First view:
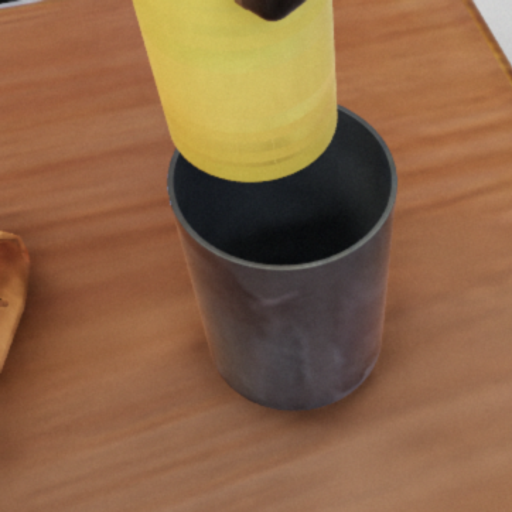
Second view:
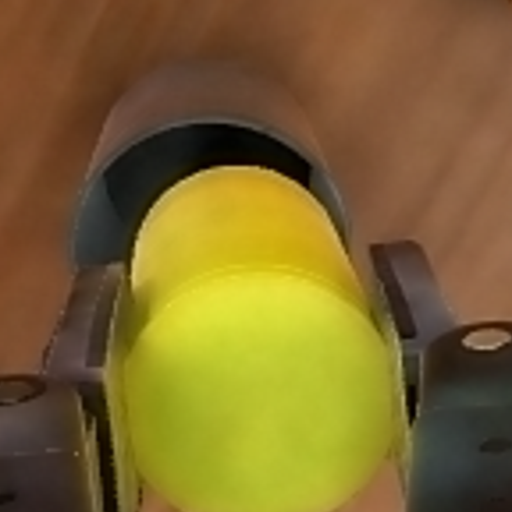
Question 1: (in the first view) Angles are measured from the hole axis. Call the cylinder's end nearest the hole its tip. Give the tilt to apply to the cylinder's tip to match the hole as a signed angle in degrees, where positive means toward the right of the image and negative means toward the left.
-2°

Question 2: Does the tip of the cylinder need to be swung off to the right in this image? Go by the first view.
No.

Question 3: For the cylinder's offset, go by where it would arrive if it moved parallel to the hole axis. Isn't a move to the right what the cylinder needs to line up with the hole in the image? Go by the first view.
Yes

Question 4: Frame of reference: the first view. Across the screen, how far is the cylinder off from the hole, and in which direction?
4.5 mm to the left

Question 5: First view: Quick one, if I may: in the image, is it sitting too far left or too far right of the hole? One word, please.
left

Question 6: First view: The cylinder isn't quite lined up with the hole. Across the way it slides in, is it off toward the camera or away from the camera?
away

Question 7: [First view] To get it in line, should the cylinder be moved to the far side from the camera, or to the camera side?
To the camera side, 1.0 mm.
